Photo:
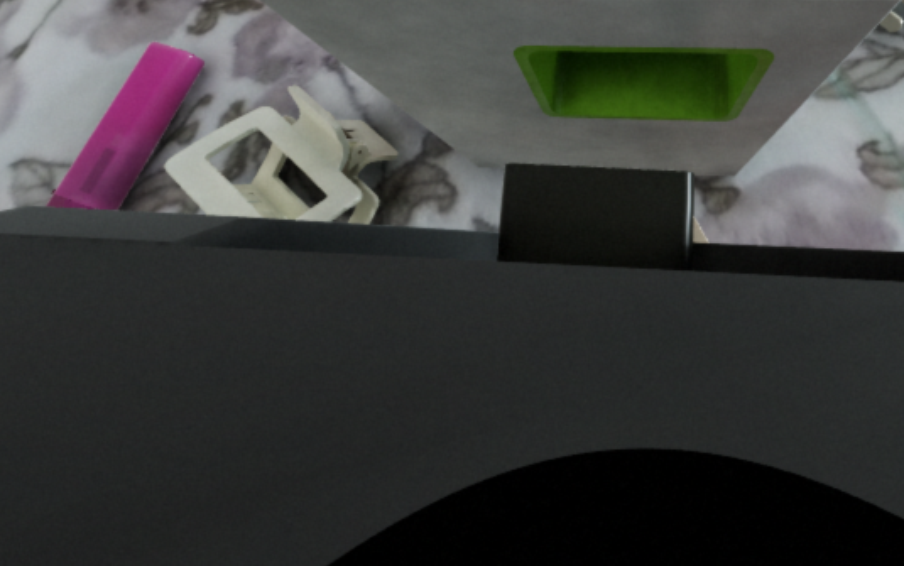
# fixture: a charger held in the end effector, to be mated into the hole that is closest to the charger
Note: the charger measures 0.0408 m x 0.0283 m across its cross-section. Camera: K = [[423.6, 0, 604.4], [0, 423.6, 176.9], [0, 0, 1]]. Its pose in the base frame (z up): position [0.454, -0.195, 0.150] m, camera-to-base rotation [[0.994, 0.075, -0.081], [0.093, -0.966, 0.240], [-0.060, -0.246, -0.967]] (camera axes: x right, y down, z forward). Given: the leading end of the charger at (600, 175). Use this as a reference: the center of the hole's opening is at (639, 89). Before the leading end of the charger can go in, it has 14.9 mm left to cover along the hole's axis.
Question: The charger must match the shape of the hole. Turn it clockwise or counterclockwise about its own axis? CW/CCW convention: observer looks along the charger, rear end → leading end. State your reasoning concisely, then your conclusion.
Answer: Across its leading end, its midline runs from (515, 171) to (685, 179)
Matched to the hole, that would run from (517, 172) to (685, 178)
So it's rolled about 3° clockwise
=> counterclockwise

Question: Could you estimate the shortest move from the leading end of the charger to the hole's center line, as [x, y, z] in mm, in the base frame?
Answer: [8.6, 0.3, 16.1]

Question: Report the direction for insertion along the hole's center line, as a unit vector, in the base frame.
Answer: [-0.04, 1.00, 0.00]

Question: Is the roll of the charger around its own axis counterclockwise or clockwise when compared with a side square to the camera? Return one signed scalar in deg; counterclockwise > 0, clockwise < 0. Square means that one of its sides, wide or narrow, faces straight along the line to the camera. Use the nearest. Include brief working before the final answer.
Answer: Across its leading end, its midline runs from (515, 171) to (685, 179)
Square to the camera, that would run from (515, 171) to (684, 179)
So it's rolled about 1° counterclockwise
=> 1

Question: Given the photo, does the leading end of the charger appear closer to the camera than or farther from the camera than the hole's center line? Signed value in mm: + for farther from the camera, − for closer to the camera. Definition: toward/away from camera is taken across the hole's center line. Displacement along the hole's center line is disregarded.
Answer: 16.5

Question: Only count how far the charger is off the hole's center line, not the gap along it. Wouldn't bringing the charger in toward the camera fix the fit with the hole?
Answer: Yes

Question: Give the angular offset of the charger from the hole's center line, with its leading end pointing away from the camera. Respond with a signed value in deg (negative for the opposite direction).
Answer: -6

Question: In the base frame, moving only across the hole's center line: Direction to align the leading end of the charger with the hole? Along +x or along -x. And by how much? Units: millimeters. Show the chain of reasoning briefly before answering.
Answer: Move right ≈ 7.9 mm, along [1.00, 0.04, -0.04]
Move farther from the camera ≈ -16.5 mm, along [-0.04, 0.00, -1.00]
x: 7.9 × 1.0 + -16.5 × -0.04 = 8.6 mm
=> +x, 8.6 mm

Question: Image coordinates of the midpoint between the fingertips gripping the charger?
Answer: (595, 263)

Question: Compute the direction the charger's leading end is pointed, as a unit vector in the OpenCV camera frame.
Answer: [0.05, -0.99, 0.14]

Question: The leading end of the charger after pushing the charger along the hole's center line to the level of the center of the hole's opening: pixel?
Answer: (603, 117)

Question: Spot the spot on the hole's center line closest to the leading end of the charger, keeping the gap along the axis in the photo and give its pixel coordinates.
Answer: (637, 157)
